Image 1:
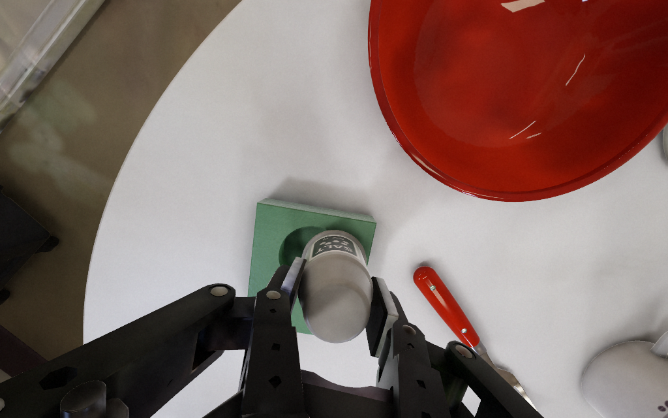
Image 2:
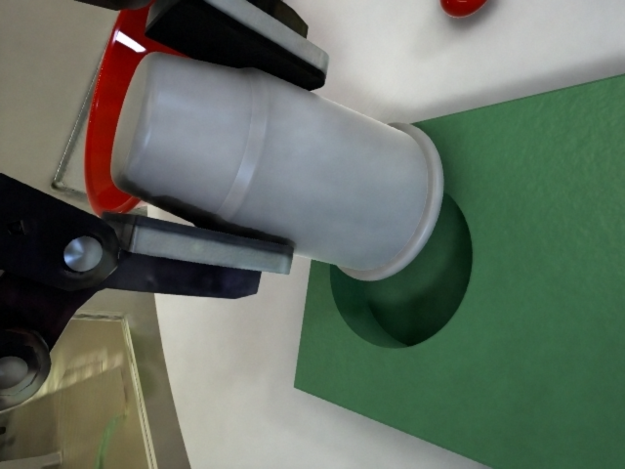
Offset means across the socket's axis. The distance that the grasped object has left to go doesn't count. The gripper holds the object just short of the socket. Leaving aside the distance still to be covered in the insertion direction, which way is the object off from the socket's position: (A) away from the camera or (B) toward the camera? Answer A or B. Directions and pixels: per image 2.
A
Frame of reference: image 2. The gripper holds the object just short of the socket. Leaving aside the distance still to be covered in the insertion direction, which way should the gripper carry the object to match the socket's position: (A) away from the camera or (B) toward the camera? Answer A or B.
B
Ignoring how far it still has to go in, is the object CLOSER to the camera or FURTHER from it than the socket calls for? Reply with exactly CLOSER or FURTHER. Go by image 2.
FURTHER
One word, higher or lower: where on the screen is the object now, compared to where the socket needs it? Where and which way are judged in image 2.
higher
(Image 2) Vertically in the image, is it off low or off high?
High
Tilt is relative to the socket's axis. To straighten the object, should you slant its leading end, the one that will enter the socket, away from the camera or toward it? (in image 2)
away
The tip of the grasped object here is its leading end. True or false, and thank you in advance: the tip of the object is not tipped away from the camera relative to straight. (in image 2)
True
